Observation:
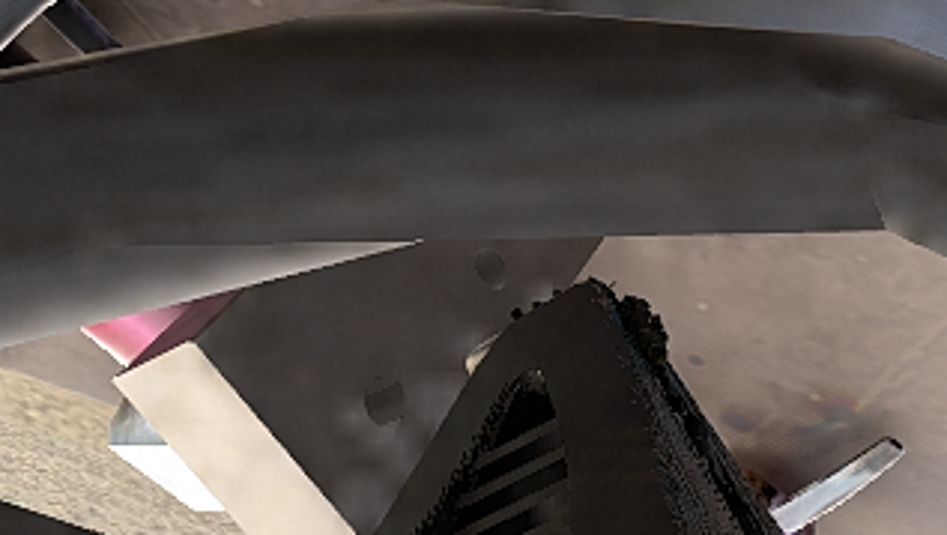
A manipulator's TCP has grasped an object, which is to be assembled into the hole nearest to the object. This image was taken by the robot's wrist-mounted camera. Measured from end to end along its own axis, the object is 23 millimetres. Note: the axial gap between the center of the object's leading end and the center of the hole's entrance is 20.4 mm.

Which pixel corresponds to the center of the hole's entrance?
[386, 400]
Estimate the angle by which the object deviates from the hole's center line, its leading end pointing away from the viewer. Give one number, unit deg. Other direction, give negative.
+1
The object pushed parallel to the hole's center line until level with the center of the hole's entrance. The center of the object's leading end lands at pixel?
[375, 404]
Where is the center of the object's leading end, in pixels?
[476, 364]
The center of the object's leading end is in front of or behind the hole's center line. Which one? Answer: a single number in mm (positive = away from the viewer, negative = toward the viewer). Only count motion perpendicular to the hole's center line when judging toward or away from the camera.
-2.1
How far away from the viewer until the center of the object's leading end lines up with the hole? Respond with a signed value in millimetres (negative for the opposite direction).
+2.1
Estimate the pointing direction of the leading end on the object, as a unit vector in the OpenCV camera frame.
[-0.73, 0.32, 0.60]
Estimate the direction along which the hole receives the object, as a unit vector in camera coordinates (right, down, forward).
[-0.74, 0.33, 0.58]
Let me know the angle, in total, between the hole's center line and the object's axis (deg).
2°
